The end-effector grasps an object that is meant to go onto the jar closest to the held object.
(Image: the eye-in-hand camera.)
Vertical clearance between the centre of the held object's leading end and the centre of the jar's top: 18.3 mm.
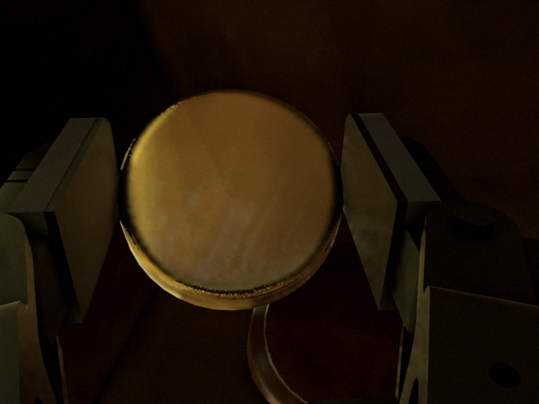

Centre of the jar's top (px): (351, 323)
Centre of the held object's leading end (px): (232, 201)
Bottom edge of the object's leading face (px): (229, 311)
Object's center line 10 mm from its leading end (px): (231, 185)
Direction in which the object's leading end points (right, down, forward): [-0.05, 0.34, 0.94]
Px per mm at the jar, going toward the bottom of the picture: 4.0
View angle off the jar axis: 15 degrees
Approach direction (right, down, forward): [-0.06, 0.36, 0.93]
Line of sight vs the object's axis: 20 degrees
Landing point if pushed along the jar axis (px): (232, 226)

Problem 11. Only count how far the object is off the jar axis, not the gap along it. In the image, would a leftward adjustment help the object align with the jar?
No

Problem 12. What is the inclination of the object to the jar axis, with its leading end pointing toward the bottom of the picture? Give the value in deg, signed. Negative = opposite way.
-1

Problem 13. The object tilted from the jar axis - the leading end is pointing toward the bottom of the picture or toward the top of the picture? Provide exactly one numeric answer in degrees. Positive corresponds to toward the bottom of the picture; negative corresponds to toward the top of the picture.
-1

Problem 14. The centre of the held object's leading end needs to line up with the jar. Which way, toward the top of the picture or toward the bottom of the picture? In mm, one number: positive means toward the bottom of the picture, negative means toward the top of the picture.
25.5

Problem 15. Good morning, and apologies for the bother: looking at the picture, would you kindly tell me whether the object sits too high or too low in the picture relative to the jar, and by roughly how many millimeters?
Too high, by 25.5 mm
